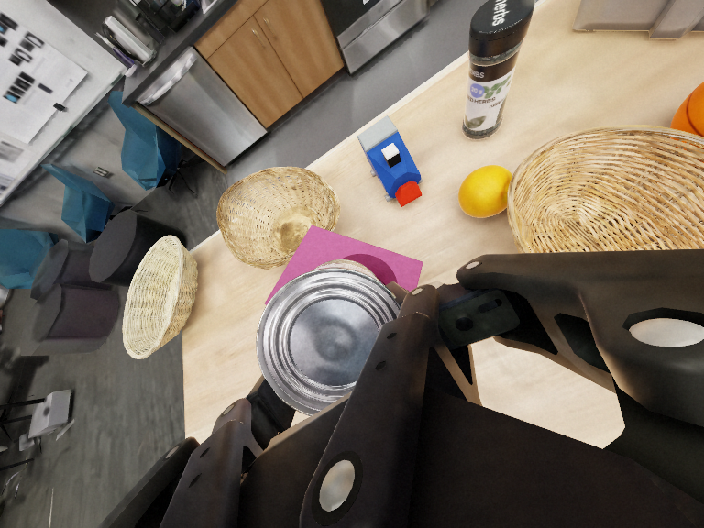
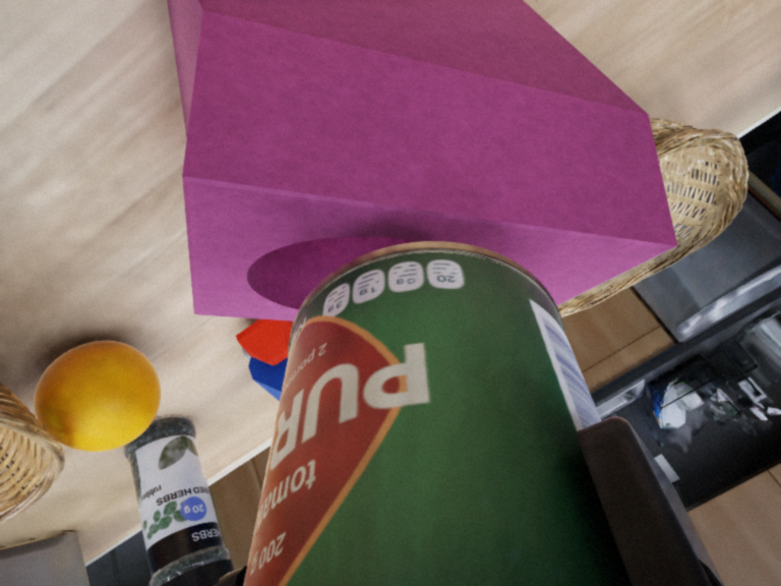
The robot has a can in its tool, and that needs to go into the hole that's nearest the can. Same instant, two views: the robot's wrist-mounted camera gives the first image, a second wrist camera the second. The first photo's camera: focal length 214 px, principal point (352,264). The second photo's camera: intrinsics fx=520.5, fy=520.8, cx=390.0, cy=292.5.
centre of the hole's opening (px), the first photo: (361,284)
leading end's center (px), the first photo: (341,301)
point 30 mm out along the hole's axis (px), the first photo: (364,270)
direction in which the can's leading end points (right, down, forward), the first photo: [-0.01, -0.07, 1.00]
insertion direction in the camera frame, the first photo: [-0.03, 0.48, 0.88]
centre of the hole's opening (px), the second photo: (360,284)
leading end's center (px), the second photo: (425,354)
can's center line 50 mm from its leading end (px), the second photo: (445,561)
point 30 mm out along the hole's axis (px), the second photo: (361,379)
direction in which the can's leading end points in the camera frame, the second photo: [-0.02, -0.61, 0.79]
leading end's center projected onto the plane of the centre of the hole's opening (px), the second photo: (420,246)
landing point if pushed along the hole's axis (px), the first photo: (342,312)
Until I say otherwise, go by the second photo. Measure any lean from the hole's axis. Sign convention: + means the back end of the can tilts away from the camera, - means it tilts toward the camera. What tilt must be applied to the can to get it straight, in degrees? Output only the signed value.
+33
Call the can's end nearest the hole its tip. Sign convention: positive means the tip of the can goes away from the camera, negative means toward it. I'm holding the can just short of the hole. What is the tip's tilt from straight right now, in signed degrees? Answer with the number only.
33
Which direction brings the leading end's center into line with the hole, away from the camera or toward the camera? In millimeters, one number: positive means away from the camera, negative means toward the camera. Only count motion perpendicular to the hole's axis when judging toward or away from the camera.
27.9
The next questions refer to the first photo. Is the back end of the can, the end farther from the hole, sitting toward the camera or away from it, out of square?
Toward the camera
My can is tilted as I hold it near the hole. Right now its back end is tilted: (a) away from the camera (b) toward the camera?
b
